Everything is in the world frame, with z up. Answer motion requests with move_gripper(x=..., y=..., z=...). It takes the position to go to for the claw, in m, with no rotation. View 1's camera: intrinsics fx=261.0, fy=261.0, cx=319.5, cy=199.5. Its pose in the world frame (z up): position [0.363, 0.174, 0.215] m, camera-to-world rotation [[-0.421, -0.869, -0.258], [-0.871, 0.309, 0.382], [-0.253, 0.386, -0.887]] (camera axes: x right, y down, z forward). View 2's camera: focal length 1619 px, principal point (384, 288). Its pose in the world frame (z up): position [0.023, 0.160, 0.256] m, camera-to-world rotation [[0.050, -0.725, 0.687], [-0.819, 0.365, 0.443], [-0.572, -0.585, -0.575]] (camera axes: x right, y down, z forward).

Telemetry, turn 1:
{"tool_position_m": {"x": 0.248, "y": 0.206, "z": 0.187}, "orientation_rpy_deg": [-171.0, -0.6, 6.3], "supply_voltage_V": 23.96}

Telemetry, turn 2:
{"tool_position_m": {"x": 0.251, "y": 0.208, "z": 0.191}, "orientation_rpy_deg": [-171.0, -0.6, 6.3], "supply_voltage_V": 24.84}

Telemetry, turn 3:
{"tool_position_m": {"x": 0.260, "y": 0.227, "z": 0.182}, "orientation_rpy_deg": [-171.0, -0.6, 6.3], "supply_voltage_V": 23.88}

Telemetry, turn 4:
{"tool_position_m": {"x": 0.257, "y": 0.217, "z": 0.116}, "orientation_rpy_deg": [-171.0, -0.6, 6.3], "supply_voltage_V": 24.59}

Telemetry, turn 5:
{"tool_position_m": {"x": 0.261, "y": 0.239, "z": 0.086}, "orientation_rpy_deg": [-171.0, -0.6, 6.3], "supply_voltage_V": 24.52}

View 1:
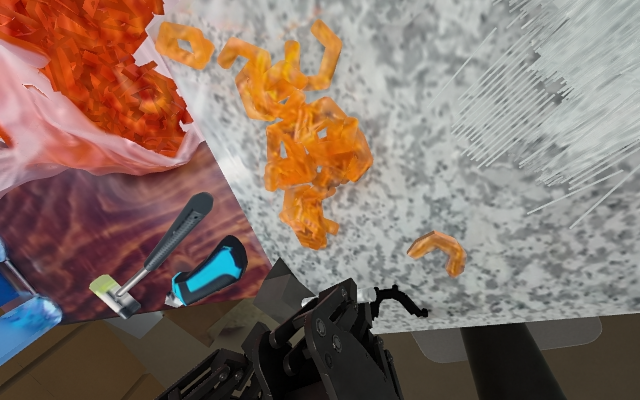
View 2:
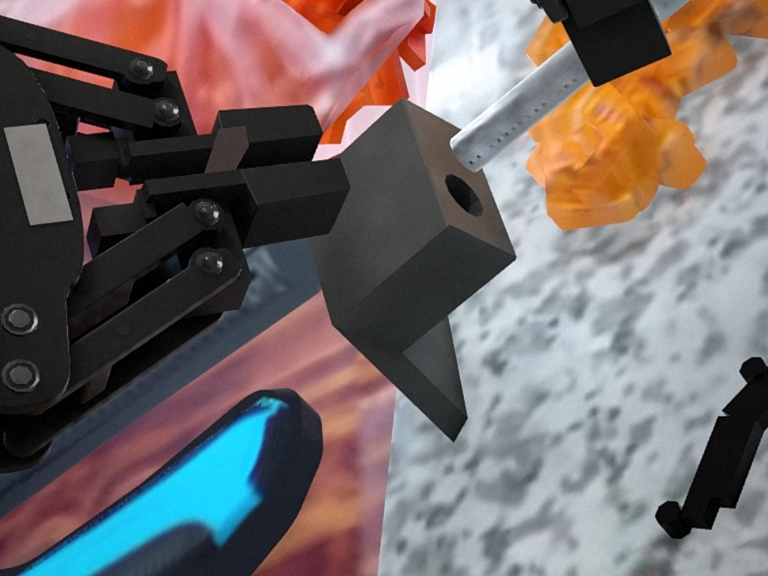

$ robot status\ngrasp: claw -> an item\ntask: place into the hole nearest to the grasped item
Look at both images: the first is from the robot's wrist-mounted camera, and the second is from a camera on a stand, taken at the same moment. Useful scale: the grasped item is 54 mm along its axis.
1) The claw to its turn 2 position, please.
move_gripper(x=0.251, y=0.208, z=0.191)
